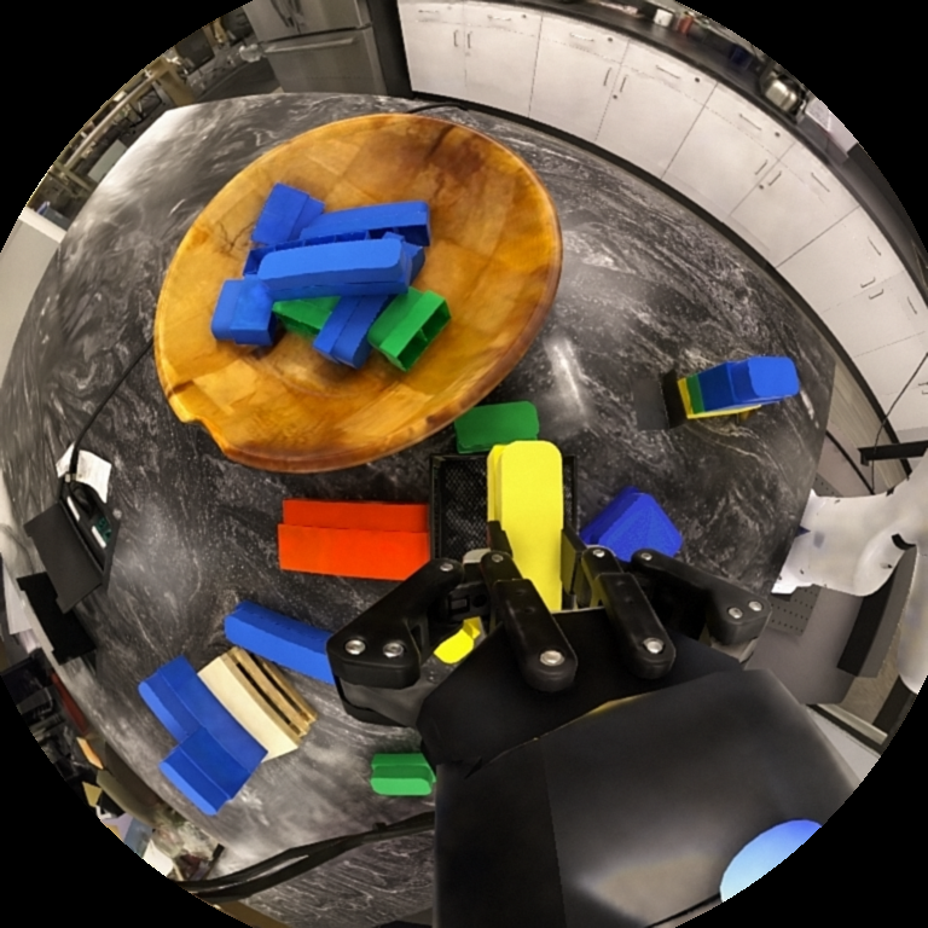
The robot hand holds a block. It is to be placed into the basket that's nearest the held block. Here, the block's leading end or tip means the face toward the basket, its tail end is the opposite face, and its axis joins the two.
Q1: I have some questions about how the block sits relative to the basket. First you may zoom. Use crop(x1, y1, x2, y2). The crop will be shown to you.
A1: crop(380, 360, 710, 690)
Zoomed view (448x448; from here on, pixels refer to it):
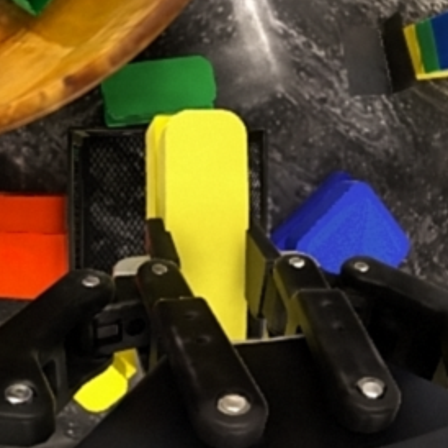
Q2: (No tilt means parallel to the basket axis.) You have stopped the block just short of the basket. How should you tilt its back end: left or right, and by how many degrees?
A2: Left, 2°
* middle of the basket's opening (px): [169, 239]
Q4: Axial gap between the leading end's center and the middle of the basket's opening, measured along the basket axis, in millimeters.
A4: Unclear when looking along the axis: roughly 0 to 22 mm. A look from the side would settle it.
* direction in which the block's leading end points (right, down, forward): [-0.02, 0.12, 0.99]
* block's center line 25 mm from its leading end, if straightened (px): [188, 243]
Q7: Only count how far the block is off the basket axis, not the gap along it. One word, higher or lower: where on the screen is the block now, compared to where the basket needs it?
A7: higher
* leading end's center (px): [181, 234]
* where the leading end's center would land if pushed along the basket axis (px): [177, 229]
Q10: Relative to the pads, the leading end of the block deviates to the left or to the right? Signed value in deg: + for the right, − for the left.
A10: 0
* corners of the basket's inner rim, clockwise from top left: [71, 130], [263, 129], [259, 336], [73, 341]
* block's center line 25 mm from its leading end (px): [191, 239]
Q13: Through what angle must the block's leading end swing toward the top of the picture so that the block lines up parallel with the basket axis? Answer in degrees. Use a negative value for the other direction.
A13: 4
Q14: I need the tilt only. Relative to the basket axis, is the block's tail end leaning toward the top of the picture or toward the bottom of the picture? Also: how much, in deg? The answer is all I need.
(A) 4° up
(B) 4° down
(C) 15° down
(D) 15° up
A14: A
